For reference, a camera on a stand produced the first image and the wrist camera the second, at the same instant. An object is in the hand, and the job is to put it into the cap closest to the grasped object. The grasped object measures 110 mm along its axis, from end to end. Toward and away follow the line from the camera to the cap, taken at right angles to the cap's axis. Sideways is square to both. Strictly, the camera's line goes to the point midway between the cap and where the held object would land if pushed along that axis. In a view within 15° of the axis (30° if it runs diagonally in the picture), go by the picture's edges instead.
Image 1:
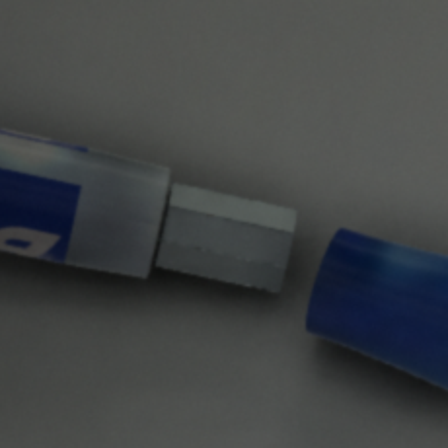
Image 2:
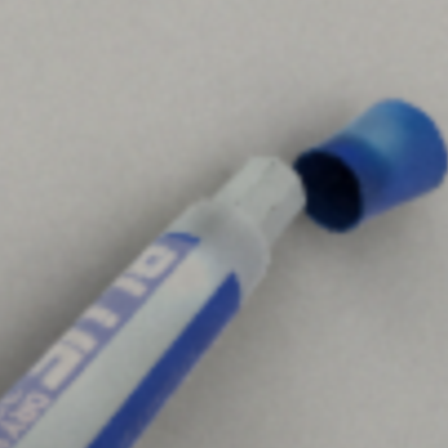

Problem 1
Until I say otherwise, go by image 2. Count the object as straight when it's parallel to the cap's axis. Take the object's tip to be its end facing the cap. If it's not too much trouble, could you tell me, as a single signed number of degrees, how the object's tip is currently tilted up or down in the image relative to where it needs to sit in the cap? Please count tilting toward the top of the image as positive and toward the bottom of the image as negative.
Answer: +12°
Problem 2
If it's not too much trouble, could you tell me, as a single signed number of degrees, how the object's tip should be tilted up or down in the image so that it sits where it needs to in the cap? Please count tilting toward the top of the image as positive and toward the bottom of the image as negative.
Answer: -12°
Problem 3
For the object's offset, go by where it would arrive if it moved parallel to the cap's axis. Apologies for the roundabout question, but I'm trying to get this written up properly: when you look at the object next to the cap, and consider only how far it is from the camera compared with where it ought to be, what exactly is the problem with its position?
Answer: It's too far from the camera
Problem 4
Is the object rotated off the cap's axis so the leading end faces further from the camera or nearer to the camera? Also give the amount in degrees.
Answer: further, 9°
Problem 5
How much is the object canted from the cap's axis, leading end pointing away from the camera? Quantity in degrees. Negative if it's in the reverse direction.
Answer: 9
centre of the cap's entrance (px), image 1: (325, 280)
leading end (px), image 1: (287, 251)
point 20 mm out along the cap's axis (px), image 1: (193, 236)
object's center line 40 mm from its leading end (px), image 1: (11, 191)
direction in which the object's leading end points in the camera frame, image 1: [0.97, 0.21, 0.14]
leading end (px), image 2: (271, 188)
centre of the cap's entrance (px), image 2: (327, 190)
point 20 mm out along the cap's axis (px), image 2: (253, 232)
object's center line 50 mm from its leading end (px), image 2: (131, 349)
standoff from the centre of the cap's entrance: 7.6 mm
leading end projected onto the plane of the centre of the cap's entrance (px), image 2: (298, 173)
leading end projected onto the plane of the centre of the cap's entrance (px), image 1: (337, 267)
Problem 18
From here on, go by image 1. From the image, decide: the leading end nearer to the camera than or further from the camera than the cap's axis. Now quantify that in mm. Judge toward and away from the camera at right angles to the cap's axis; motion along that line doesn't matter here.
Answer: further, 5.9 mm
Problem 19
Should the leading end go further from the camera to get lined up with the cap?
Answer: no
